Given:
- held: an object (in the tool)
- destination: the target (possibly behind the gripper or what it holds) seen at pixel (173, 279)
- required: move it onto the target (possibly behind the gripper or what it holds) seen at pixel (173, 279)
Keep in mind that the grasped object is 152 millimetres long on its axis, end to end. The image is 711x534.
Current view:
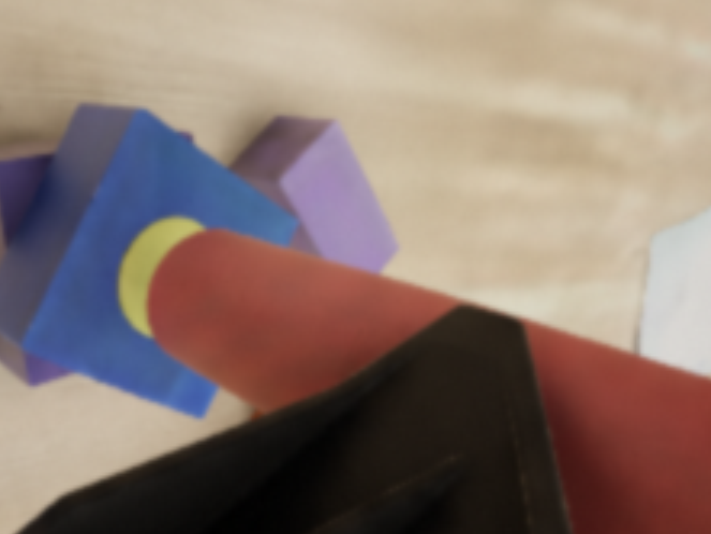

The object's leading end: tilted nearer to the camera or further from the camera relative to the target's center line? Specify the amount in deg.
3 degrees further

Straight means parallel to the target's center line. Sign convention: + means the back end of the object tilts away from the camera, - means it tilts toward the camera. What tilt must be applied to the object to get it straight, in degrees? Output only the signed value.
+3

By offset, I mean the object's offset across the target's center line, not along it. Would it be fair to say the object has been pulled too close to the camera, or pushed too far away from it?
pulled

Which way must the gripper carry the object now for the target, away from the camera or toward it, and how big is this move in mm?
Away from the camera, 10.8 mm.

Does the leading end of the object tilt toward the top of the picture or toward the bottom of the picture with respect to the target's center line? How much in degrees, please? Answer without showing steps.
2 degrees up

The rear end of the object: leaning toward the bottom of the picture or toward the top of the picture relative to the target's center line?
down

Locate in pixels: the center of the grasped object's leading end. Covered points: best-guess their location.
[208, 296]

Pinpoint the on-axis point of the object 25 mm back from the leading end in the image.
[263, 322]

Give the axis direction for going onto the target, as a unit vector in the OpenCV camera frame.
[-0.57, -0.28, 0.77]

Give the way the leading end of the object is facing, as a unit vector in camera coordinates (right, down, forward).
[-0.52, -0.29, 0.80]

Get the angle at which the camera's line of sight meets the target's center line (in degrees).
36

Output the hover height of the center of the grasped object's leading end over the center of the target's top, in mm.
32.6

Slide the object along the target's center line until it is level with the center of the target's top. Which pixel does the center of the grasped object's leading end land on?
[145, 271]

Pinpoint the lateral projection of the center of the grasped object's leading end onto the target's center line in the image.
[237, 305]
